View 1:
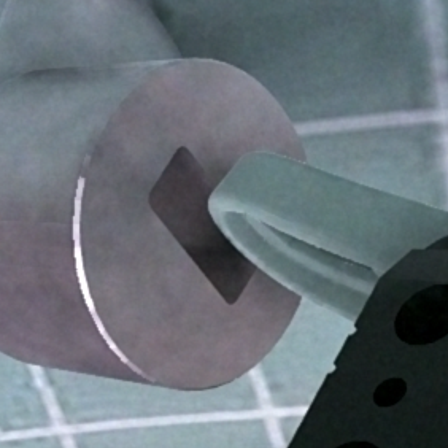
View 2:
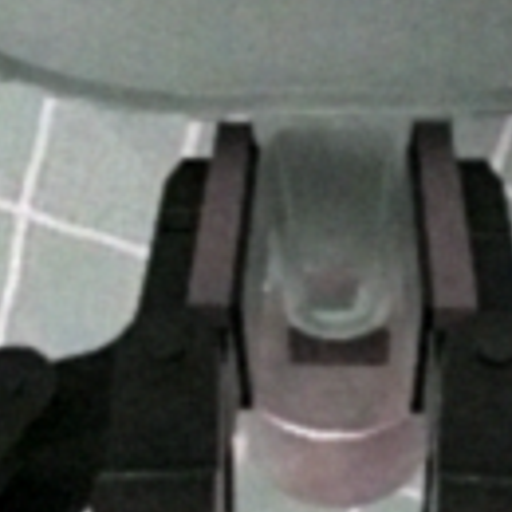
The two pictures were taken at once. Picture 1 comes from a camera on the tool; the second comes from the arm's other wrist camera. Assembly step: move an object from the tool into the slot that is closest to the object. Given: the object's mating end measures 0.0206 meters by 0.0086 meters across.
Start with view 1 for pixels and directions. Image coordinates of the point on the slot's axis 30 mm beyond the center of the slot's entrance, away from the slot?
(384, 236)
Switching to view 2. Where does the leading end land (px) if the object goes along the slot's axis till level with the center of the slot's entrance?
(336, 332)
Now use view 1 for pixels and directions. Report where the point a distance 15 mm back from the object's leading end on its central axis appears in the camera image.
(305, 232)
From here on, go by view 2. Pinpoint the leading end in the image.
(336, 322)
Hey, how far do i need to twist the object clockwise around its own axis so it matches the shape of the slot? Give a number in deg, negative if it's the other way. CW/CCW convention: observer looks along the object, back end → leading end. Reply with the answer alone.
+1.4
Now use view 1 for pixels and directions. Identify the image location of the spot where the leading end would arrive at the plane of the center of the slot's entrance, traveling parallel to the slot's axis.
(219, 205)
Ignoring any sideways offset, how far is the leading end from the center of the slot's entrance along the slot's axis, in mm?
3.3 mm
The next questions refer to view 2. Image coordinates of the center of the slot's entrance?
(338, 345)
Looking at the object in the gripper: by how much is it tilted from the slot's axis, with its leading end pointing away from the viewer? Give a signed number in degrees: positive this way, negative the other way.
+14.7
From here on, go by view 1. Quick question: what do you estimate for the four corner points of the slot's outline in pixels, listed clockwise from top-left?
(183, 141), (266, 253), (231, 308), (143, 198)
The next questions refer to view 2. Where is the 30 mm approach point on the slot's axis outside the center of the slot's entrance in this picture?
(335, 248)
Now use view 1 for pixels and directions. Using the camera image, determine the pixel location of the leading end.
(236, 206)
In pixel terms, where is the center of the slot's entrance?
(207, 227)
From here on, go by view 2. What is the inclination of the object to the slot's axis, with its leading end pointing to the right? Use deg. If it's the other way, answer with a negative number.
-0.1
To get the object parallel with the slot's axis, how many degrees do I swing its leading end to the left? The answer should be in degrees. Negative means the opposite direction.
-0.1
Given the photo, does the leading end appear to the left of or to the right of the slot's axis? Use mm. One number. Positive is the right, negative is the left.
-0.3
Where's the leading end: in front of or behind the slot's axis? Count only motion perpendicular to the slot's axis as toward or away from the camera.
behind
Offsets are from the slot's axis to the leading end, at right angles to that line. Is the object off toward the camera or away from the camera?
away from the camera
